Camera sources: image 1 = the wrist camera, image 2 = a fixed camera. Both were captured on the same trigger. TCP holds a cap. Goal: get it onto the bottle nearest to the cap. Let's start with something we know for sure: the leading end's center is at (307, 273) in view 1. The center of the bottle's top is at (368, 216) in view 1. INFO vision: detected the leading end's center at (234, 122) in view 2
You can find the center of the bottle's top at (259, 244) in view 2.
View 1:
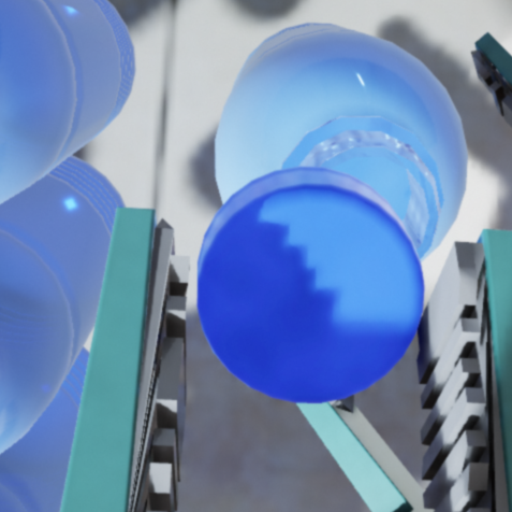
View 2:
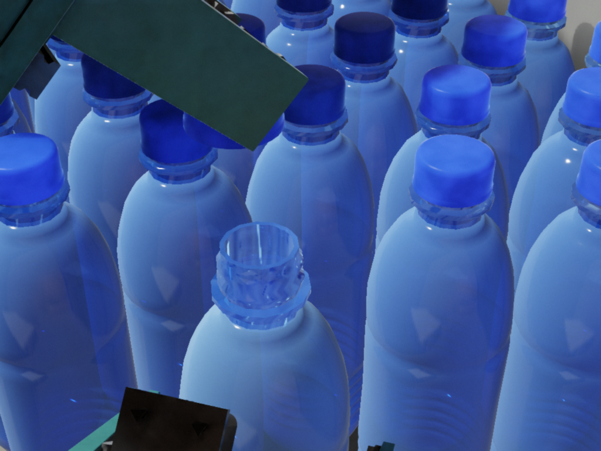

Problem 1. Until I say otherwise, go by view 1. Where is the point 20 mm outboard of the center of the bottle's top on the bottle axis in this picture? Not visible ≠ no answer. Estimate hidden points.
(380, 243)
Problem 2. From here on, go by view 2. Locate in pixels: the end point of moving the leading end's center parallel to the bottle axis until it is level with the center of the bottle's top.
(239, 225)
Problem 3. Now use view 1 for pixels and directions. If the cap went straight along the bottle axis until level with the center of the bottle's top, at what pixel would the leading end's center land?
(299, 218)
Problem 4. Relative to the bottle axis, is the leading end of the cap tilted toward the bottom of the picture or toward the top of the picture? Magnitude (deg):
Down, 1°
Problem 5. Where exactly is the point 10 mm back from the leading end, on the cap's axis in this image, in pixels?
(311, 292)
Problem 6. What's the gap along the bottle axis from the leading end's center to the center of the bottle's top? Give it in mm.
36.4 mm
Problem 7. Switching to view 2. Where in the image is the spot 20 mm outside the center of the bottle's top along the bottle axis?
(257, 189)
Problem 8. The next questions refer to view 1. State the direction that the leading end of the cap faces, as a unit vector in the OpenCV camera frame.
[-0.15, -0.24, 0.96]
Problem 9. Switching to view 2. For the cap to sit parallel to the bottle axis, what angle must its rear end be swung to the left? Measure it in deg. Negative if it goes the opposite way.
1
